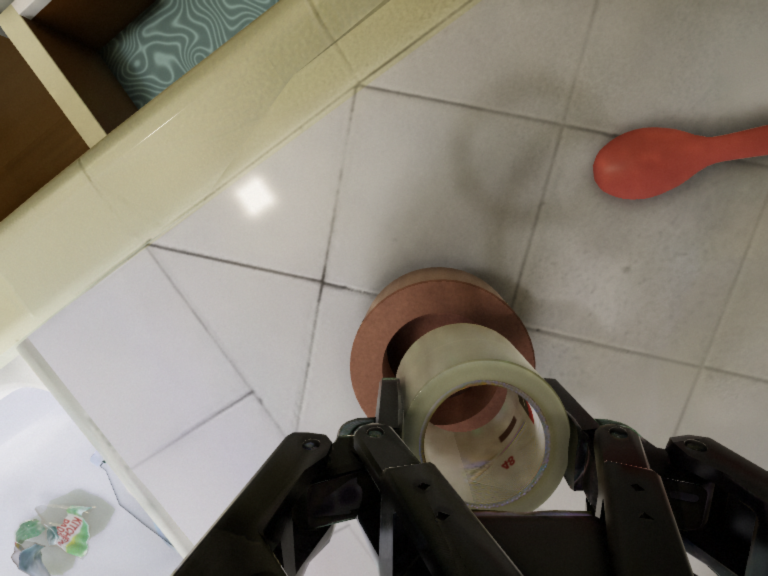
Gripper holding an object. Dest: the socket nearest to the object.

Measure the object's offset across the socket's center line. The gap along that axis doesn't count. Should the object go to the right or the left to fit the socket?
It should go to the left.
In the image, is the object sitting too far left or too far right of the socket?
Right
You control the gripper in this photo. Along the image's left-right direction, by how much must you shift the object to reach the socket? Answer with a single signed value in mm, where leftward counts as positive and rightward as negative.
+7.5 mm
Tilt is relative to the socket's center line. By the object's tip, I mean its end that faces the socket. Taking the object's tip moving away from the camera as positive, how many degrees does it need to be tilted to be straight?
-1.8°
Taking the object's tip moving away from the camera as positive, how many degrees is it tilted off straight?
1.8°
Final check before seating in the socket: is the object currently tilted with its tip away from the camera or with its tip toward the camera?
It is tilted with its tip 1.8° away from the camera.
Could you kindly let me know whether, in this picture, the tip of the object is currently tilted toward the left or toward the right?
The tip is tilted toward the left.
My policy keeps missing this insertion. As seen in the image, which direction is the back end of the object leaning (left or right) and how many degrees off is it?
Right, 3.8 degrees
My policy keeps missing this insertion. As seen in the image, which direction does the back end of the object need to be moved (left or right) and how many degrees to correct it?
Left, 3.8 degrees
